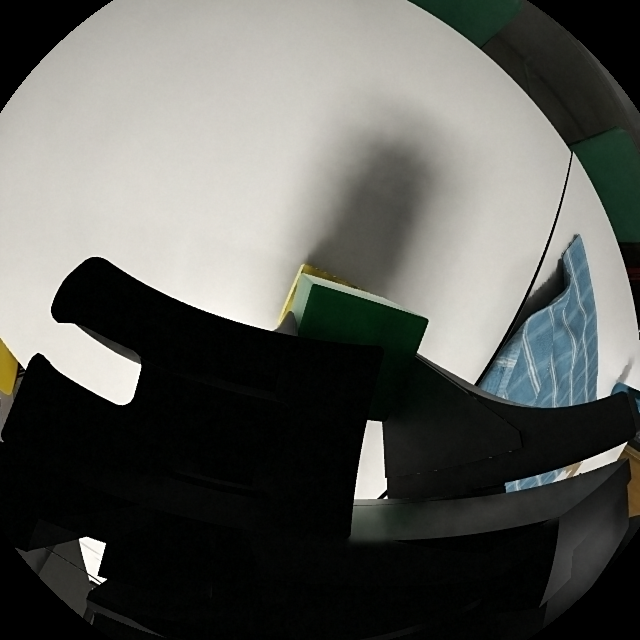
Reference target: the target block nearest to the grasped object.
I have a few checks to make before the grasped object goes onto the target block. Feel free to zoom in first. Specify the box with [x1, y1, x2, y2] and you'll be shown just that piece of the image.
[220, 230, 390, 400]
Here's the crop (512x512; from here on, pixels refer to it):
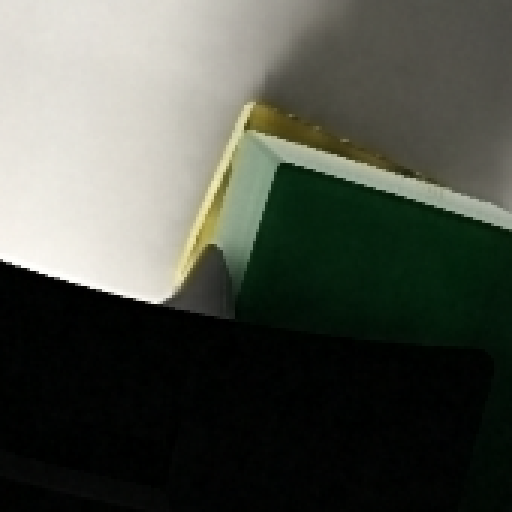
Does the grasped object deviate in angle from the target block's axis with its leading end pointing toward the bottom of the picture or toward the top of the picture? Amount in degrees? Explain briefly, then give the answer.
Leading end at (334, 294)
20 mm back along its center line: (358, 329)
If it were straight, that would be at (353, 322)
The difference has a component of 6.8 px toward the bottom of the picture
At about 5.92 px/mm, that's 6.8 / 5.92 = 1.1 mm
Its back end leans asin(1.1 / 20) = 3° that way, so its leading end points toward the top of the picture
=> up, 3°
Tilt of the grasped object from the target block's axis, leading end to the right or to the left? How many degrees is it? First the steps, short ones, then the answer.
Leading end at (334, 294)
20 mm back along its center line: (358, 329)
If it were straight, that would be at (353, 322)
The difference has a component of 4.5 px to the right
At about 6.05 px/mm, that's 4.5 / 6.05 = 0.7 mm
Its back end leans asin(0.7 / 20) = 2° that way, so its leading end points to the left
=> left, 2°
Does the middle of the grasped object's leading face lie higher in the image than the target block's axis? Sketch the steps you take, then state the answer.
Leading end at (334, 294), target block at (312, 246)
Gap along the axis ≈ 33.8 mm
Pushed straight on, it lands at (311, 261)
Its miss has a component of 15.0 px toward the bottom of the picture
Scale that way ≈ 4.32 px/mm
Offset = 15.0 / 4.32 = 3.5 mm
=> no
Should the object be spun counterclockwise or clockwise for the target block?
Clockwise
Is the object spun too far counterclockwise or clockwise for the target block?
Counterclockwise
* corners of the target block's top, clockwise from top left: (255, 99), (454, 189), (365, 382), (168, 304)
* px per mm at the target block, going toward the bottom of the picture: 4.3
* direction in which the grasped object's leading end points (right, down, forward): [-0.15, -0.25, 0.96]
